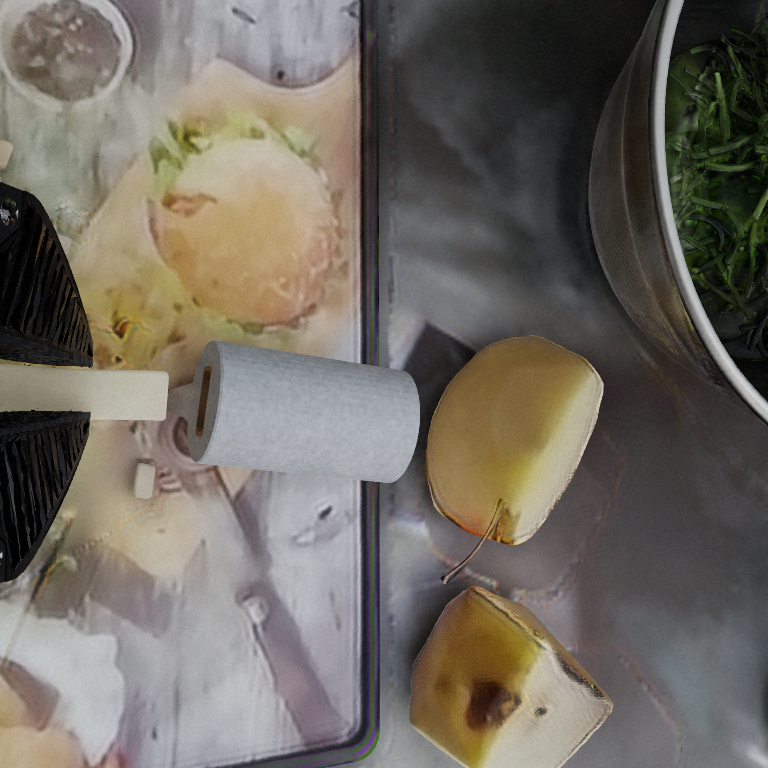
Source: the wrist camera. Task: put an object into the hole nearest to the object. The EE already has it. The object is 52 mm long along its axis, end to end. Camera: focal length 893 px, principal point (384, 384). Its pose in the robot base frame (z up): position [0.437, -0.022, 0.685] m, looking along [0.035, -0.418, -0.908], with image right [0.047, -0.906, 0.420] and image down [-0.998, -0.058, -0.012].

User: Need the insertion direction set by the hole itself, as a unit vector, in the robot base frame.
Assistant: [-0.08, -1.00, 0.00]

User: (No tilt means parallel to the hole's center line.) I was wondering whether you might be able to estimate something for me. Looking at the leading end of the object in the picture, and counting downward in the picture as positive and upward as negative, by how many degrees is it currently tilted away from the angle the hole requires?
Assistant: -5.6°

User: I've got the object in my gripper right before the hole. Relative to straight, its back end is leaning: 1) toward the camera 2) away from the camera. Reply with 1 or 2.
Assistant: 2

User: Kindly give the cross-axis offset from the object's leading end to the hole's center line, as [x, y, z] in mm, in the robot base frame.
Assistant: [0.0, 0.0, -1.9]

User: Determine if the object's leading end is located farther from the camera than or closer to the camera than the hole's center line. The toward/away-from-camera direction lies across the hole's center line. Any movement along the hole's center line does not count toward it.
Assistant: Closer

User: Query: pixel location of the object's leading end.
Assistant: (167, 396)

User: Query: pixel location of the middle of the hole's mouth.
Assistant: (203, 401)

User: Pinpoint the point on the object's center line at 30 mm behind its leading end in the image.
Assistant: (29, 391)

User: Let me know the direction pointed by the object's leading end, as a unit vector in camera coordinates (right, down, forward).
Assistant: [0.92, 0.04, 0.38]

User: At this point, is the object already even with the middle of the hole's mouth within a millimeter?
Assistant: No

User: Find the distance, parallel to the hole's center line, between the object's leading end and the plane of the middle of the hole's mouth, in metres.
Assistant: 0.0090 m

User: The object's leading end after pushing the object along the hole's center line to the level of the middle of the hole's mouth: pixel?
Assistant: (205, 401)

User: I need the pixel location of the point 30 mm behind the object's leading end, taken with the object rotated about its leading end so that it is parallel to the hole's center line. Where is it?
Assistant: (31, 378)

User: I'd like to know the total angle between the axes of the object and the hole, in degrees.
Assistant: 6.0°
